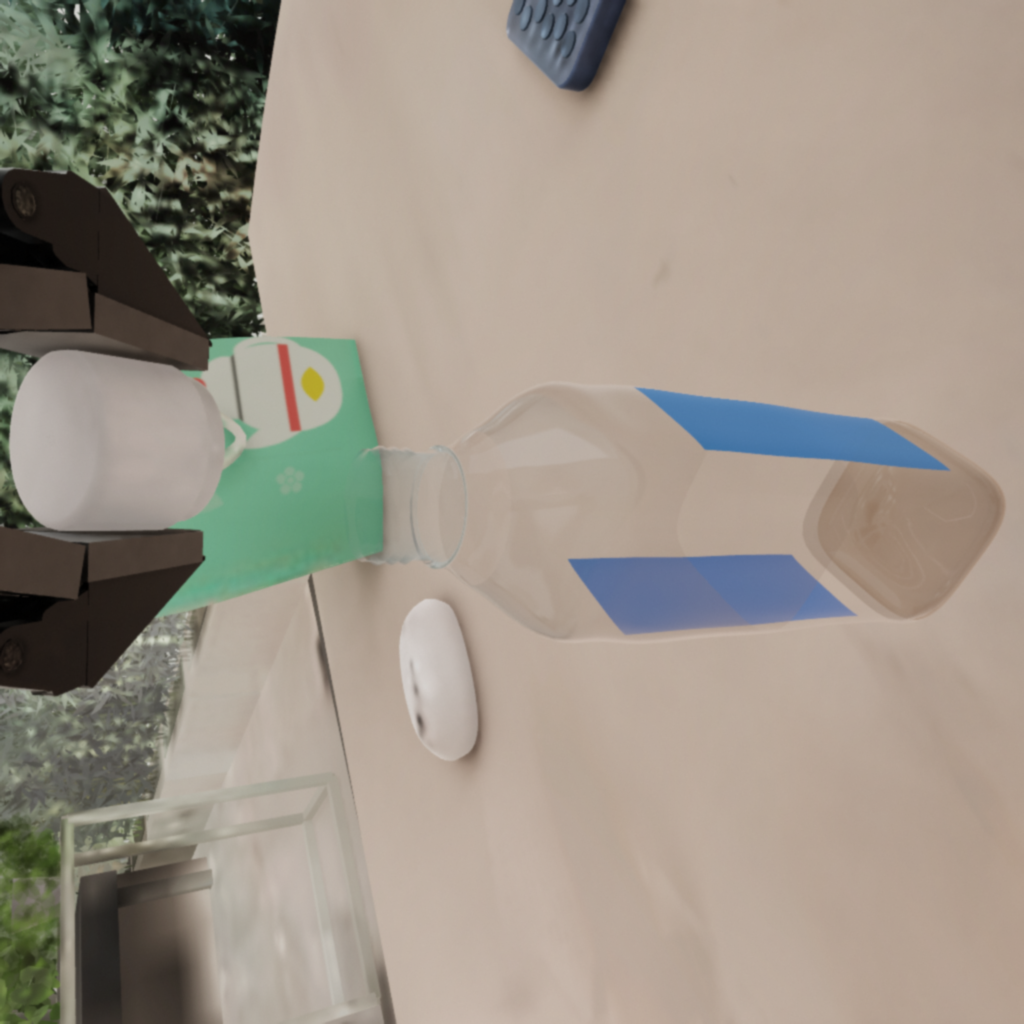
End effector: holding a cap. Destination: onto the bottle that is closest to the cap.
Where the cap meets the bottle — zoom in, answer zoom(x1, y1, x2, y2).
zoom(0, 270, 470, 740)
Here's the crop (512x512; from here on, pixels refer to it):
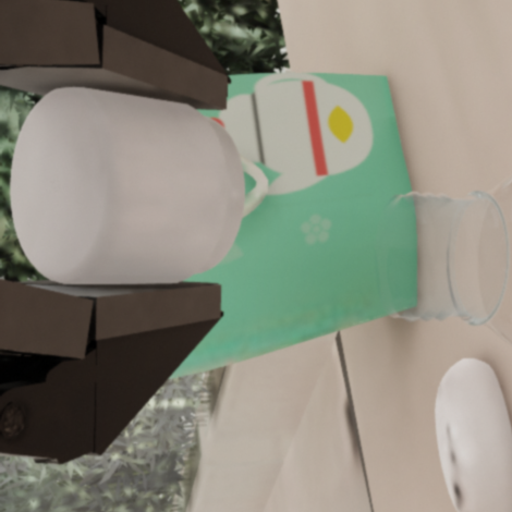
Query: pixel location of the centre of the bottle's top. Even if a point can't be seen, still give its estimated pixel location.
[405, 256]
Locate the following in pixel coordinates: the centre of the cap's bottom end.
[194, 194]
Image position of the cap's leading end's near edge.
[246, 195]
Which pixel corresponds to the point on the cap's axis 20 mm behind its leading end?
[84, 186]
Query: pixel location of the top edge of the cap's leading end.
[197, 114]
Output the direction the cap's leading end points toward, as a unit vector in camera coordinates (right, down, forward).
[0.54, 0.00, 0.84]
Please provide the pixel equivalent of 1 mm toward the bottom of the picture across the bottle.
4.9
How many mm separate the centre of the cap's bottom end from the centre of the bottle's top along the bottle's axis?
40.3 mm
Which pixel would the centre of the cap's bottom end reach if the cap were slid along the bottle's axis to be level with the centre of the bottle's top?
[404, 206]
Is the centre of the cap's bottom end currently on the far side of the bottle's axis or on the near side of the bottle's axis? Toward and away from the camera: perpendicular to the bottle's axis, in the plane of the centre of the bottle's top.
far side
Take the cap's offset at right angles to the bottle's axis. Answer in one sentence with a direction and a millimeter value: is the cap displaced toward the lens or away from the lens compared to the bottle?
It is displaced 1.2 mm away from the lens.
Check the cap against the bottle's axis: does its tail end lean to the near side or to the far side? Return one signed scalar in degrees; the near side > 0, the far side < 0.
27
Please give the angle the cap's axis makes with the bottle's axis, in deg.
27 degrees
